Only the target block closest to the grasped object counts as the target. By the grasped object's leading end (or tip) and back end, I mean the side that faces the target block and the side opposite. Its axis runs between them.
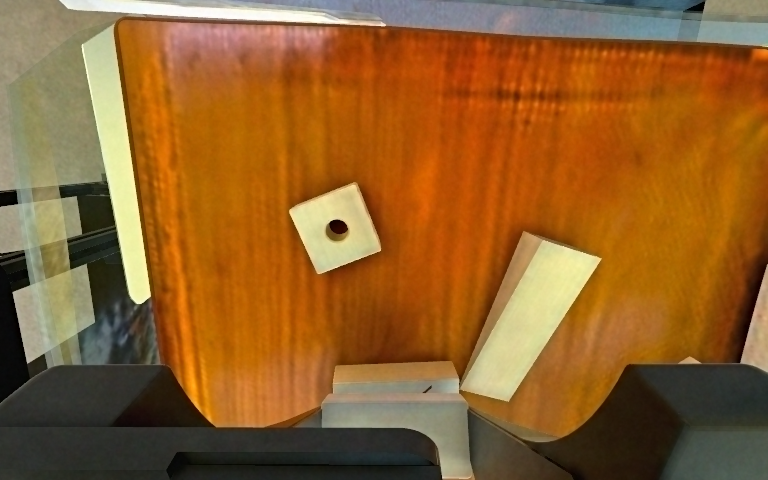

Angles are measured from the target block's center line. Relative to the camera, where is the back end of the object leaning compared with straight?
Toward the camera

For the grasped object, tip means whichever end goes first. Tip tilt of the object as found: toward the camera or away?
As found, the tip is tilted 26° away from the camera.

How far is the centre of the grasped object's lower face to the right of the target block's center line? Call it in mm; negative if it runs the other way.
-2.0

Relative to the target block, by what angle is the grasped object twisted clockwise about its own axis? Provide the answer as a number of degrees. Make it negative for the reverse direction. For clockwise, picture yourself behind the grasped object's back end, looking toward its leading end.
1
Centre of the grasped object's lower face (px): [394, 427]
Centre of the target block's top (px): [396, 407]
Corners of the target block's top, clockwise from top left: [331, 383], [460, 377], [457, 430], [334, 436]
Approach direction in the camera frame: [-0.05, -0.24, 0.97]
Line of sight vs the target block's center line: 40 degrees
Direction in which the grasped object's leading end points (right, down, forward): [0.02, 0.21, 0.98]
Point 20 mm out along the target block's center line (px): [400, 440]
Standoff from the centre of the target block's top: 12.3 mm
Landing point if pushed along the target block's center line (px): [392, 407]
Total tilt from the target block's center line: 26 degrees
